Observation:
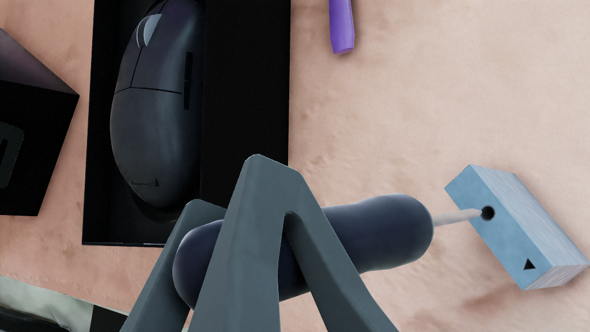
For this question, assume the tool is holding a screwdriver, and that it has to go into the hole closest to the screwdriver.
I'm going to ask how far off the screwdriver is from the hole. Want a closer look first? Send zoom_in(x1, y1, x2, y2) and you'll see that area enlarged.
zoom_in(420, 150, 540, 270)
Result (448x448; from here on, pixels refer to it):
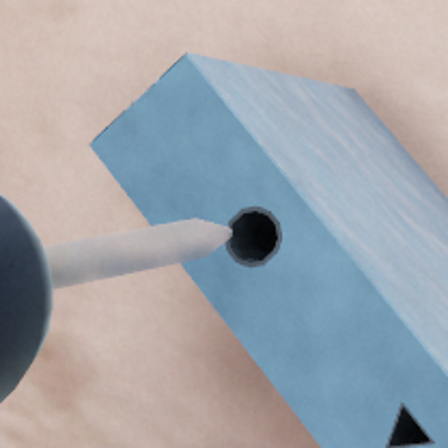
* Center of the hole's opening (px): (253, 236)
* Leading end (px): (227, 232)
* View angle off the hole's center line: 24°
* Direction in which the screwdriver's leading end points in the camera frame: [0.63, -0.03, 0.78]
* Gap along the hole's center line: 1.5 cm
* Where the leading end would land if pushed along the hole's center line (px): (289, 238)
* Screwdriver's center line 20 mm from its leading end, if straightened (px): (132, 223)
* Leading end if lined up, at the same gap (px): (189, 230)
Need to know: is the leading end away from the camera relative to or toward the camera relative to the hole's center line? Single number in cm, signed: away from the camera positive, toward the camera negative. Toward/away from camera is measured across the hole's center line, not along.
-0.4
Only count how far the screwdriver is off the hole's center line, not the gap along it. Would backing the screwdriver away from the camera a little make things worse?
No
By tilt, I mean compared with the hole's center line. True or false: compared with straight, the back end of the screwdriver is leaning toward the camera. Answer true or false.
true
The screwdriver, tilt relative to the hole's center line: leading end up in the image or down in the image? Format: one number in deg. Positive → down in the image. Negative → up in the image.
-7
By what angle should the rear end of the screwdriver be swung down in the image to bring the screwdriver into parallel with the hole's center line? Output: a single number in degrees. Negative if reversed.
-7
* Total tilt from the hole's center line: 8°
